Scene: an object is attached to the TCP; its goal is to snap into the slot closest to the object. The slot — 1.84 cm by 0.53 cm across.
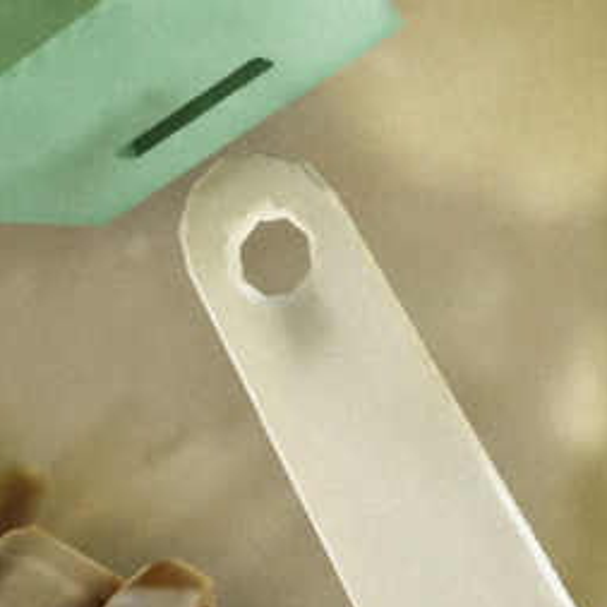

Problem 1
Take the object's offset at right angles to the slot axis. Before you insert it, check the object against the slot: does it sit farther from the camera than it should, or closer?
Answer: Closer
